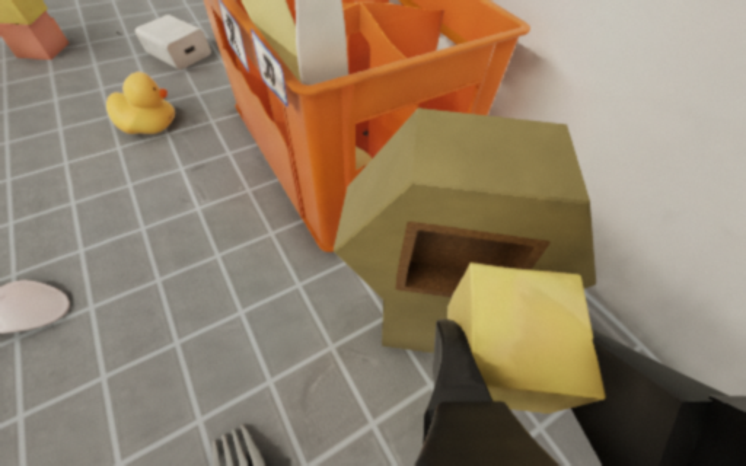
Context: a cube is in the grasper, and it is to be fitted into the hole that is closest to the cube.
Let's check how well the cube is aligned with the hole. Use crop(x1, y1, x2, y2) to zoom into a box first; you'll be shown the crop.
crop(330, 76, 720, 466)
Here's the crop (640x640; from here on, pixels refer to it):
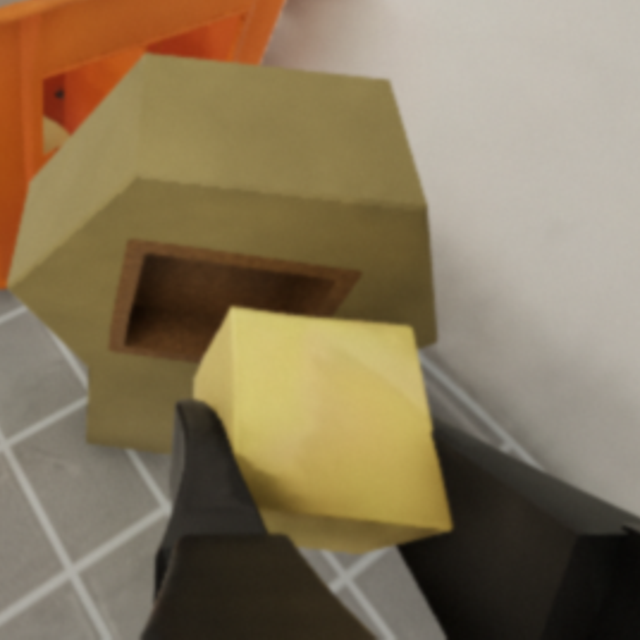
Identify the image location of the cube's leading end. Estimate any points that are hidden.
[290, 352]
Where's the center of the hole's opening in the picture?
[218, 316]
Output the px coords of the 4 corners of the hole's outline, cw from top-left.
[144, 253], [343, 277], [276, 366], [122, 346]
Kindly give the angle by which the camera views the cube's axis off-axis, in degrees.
66
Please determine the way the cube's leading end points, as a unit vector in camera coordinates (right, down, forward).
[0.10, -0.84, 0.53]
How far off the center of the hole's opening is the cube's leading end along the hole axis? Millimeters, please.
10 mm
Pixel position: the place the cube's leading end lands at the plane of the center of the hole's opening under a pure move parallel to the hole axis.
[286, 312]
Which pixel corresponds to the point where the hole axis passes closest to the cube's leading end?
[219, 355]
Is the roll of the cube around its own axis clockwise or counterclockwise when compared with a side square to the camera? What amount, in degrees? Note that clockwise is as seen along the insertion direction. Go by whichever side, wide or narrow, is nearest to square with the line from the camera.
22° clockwise
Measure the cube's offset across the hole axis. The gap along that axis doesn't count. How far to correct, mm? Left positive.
14 mm
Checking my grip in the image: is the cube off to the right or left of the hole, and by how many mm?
Right, 14 mm
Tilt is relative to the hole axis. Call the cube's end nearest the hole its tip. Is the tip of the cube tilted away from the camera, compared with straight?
No
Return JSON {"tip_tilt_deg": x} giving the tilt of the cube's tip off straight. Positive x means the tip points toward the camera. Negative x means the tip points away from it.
{"tip_tilt_deg": 4}
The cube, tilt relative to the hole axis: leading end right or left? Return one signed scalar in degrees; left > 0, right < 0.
0
